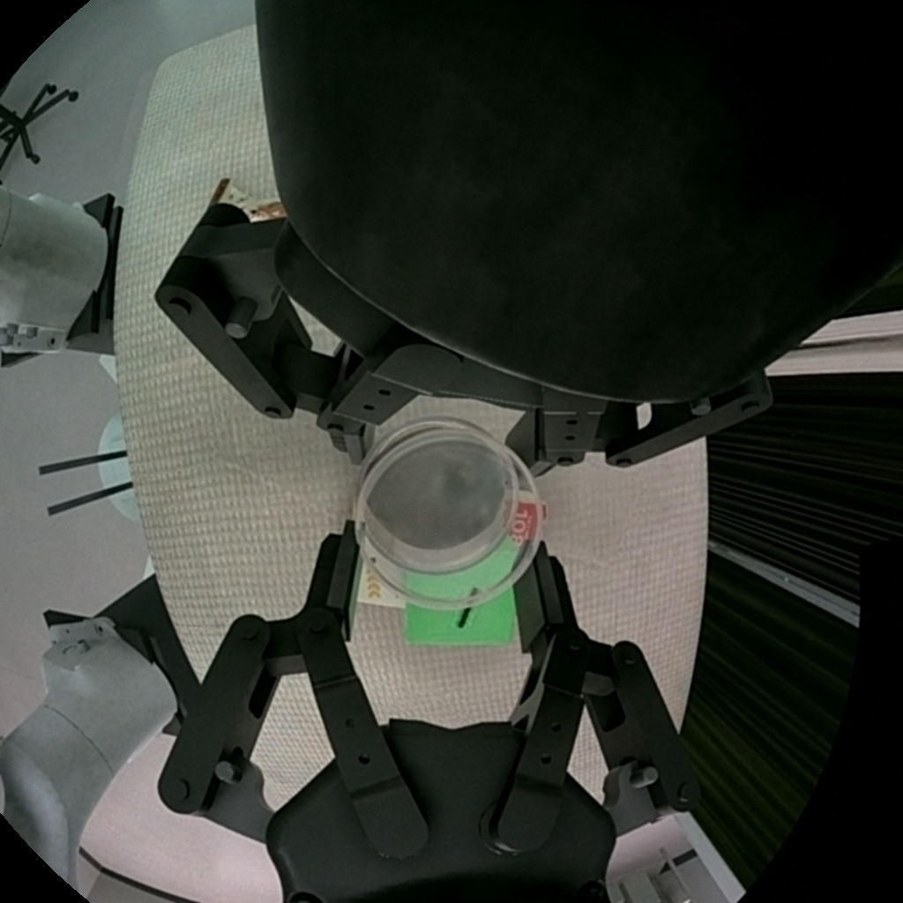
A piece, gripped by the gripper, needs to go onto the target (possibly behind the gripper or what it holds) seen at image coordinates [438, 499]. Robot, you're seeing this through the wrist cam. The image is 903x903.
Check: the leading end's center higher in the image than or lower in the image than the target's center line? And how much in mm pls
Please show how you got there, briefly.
Leading end at (449, 521), target at (438, 499)
Gap along the axis ≈ 7.4 mm
Pushed straight on, it lands at (447, 515)
Its miss has a component of 16.2 px toward the bottom of the picture
Scale that way ≈ 2.74 px/mm
Offset = 16.2 / 2.74 = 5.9 mm
Final answer: Lower, 5.9 mm
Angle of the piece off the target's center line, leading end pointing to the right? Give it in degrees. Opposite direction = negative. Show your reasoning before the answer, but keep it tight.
Leading end at (449, 521)
10 mm back along its center line: (453, 531)
If it were straight, that would be at (452, 530)
The difference has a component of 0.6 px to the right
At about 3.18 px/mm, that's 0.6 / 3.18 = 0.2 mm
Its rear end leans asin(0.2 / 10) = 1° that way, so its leading end points to the left
Final answer: -1
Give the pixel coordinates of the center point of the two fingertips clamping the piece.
(443, 552)
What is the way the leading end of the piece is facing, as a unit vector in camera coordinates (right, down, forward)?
[-0.12, -0.15, 0.98]
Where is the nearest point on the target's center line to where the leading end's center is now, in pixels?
(439, 504)
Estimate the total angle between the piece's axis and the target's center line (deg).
3°
